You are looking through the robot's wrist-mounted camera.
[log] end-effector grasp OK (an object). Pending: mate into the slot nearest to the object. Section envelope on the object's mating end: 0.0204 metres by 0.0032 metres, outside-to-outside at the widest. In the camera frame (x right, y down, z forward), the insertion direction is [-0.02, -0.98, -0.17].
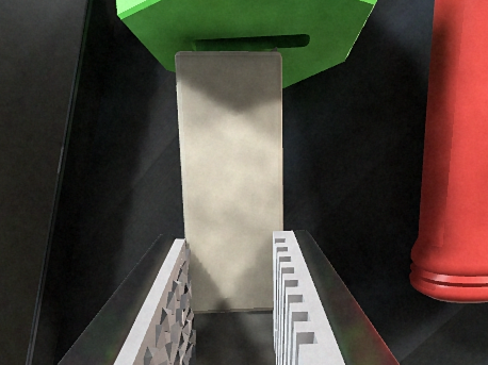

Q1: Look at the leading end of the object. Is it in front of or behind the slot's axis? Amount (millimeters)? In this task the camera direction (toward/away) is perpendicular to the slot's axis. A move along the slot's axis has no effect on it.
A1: in front, 3 mm

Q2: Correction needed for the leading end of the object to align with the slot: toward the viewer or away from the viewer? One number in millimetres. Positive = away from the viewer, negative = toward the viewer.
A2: 3

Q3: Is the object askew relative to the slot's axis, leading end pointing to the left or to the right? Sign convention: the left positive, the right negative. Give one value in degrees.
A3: -1.3

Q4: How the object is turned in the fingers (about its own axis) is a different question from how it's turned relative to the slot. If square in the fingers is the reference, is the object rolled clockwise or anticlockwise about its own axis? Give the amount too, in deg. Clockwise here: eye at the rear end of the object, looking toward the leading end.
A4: clockwise, 3.0°

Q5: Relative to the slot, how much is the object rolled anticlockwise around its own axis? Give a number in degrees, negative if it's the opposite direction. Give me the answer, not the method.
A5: -8.1

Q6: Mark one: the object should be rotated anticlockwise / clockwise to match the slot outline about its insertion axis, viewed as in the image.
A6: anticlockwise

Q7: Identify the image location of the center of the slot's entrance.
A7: (249, 43)

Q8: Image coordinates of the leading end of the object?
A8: (230, 45)

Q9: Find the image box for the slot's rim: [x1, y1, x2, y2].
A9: [187, 33, 311, 52]

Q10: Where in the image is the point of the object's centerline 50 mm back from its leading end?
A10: (232, 305)

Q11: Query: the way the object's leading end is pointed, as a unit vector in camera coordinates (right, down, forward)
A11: [0.00, -0.99, -0.17]

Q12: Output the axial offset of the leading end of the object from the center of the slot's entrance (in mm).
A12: 2 mm

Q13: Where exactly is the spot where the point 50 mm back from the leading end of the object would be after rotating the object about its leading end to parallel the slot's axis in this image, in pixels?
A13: (237, 304)

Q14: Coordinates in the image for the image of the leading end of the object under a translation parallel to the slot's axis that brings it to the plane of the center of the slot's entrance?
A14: (230, 36)

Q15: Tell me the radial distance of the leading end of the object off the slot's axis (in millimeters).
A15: 5 mm
